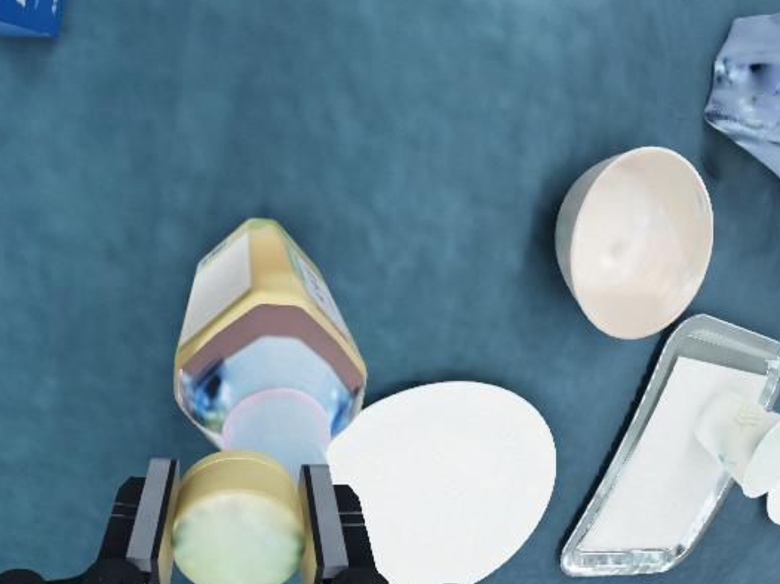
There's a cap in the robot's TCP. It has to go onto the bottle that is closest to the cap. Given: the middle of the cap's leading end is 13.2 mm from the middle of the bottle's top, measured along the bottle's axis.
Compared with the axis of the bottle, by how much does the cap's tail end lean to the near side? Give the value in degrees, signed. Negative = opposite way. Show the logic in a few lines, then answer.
Leading end at (237, 502)
20 mm back along its center line: (237, 546)
If it were straight, that would be at (237, 553)
The difference has a component of 7.0 px to the near side
At about 3.05 px/mm, that's 7.0 / 3.05 = 2.3 mm
Its tail end leans asin(2.3 / 20) = 7° that way, so its leading end points to the far side
Answer: 7

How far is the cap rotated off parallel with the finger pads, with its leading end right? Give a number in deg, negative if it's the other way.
-1
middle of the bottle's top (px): (280, 473)
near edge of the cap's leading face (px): (234, 448)
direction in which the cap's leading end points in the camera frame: [0.00, -0.17, 0.99]
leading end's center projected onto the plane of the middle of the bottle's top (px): (238, 474)
